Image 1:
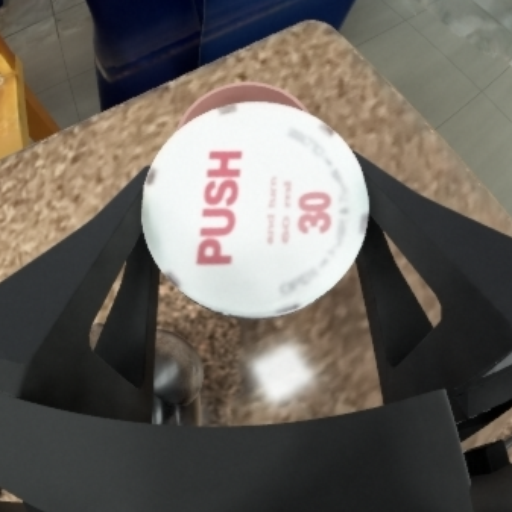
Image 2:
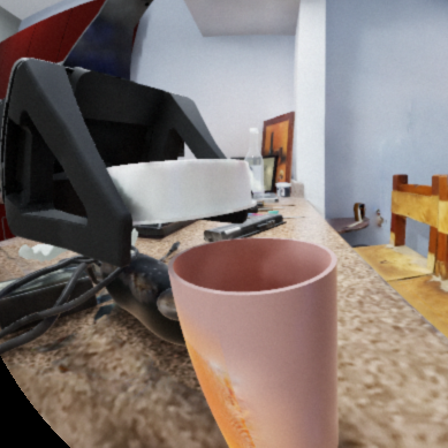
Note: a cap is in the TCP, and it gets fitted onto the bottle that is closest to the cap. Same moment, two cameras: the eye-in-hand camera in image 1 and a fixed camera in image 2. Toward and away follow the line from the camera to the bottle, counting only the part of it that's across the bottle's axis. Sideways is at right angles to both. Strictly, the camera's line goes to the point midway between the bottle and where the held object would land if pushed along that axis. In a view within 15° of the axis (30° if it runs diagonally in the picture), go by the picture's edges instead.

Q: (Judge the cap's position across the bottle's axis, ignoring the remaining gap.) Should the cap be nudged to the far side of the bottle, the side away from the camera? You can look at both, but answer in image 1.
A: Yes
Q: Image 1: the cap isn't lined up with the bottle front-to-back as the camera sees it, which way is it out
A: forward, toward the camera
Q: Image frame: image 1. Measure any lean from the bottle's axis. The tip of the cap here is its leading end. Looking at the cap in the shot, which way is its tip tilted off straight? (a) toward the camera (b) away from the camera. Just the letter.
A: b
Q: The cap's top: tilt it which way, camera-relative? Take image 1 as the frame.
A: Away from the camera.
